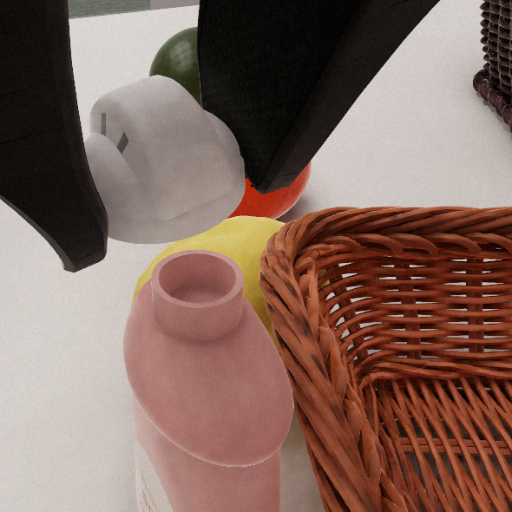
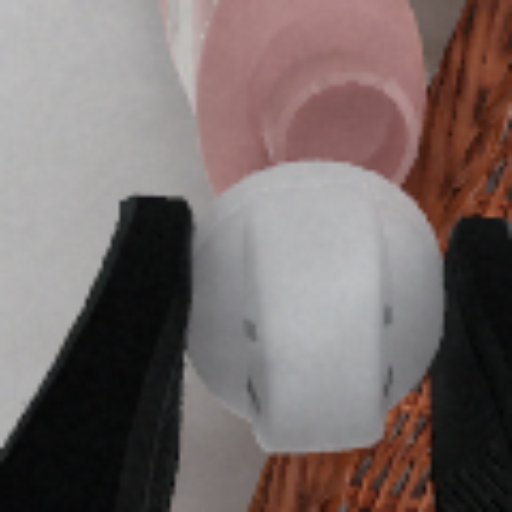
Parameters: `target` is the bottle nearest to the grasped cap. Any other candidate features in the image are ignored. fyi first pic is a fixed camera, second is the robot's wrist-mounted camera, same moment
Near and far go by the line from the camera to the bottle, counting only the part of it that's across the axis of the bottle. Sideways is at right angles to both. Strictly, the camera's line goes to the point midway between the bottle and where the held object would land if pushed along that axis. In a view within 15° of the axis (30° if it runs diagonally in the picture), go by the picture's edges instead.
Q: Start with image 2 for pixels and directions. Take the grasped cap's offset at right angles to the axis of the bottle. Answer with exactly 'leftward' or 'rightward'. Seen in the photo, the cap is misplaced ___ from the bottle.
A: leftward
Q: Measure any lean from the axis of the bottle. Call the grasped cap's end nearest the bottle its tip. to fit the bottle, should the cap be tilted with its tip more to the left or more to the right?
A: left
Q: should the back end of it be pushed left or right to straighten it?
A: right
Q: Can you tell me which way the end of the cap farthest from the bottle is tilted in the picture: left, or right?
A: Left
